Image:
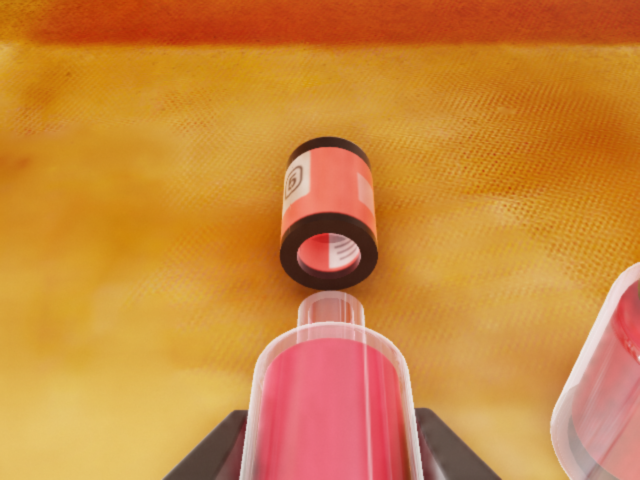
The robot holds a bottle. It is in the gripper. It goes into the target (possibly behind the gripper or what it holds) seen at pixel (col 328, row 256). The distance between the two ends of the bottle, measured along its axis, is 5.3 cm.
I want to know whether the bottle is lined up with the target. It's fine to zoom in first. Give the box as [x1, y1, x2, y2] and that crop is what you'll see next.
[180, 140, 520, 480]
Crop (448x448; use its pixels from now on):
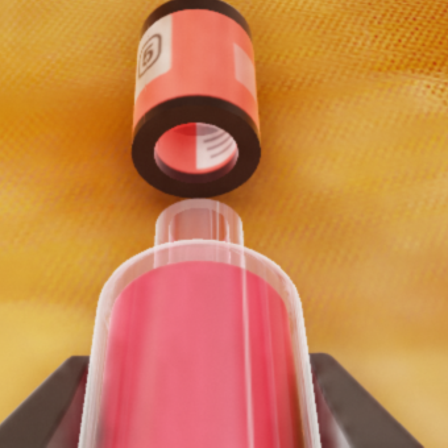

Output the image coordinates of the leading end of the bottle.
(199, 228)

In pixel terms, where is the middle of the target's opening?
(196, 154)

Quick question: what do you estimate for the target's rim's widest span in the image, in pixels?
84 px

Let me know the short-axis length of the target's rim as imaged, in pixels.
60 px

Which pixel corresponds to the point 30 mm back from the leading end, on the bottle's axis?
(199, 410)

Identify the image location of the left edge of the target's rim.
(153, 154)

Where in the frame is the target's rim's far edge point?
(196, 183)

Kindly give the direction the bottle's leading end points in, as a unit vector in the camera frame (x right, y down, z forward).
[0.01, -0.67, 0.74]

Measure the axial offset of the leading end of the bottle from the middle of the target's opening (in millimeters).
18 mm

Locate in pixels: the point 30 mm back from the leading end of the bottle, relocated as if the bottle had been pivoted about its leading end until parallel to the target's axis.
(200, 411)

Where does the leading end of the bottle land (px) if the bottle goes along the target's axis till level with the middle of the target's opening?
(198, 147)

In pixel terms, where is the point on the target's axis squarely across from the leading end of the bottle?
(196, 235)

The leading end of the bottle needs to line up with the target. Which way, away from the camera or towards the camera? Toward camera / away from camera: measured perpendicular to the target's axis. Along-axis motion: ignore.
away

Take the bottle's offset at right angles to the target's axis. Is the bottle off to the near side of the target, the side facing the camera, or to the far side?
near
